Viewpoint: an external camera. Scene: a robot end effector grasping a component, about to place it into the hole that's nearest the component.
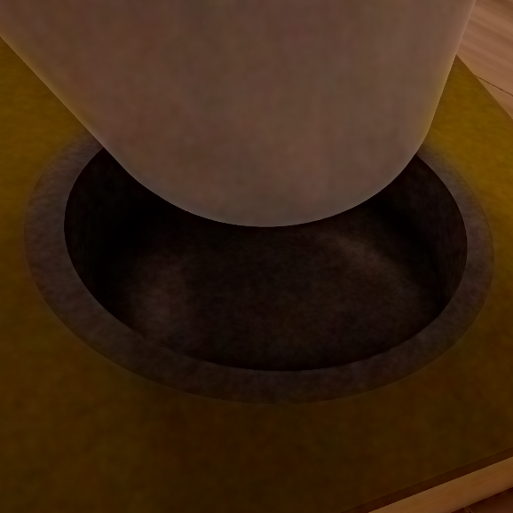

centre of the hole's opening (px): (284, 209)
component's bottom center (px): (273, 92)
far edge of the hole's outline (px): (284, 103)
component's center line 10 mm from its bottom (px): (263, 45)
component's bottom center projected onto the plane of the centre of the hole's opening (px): (273, 139)
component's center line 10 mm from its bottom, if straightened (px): (273, 37)
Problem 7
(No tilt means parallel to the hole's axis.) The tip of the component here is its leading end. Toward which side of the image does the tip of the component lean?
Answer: Right
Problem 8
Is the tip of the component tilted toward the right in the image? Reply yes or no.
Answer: yes
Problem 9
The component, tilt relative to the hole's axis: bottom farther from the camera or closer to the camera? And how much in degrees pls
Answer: 14 degrees farther
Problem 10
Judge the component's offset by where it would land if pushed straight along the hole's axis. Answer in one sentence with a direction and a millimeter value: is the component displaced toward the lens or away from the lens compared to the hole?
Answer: It is displaced 21 mm away from the lens.
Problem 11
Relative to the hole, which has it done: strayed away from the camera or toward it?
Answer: away
